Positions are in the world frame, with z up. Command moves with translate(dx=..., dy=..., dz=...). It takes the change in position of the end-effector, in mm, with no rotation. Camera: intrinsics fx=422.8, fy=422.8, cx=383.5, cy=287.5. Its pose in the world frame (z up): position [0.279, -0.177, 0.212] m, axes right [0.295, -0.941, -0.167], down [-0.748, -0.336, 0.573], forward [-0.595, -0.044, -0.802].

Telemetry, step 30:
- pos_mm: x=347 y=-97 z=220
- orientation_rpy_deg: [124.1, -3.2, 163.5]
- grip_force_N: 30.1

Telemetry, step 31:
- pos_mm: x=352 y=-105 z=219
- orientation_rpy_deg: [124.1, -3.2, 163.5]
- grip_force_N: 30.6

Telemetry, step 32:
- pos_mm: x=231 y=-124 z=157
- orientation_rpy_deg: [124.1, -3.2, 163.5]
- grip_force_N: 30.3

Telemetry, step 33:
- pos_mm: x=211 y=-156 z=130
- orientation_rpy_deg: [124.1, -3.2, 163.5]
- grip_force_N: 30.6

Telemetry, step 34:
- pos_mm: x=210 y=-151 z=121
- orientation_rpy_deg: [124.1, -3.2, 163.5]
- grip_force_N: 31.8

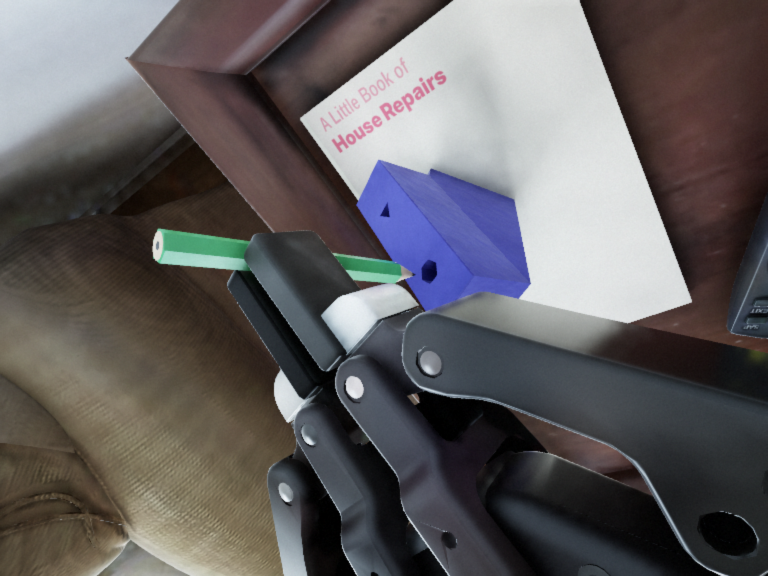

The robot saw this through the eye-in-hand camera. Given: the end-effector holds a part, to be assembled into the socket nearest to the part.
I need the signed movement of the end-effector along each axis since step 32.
x=-21 y=-27 z=-36
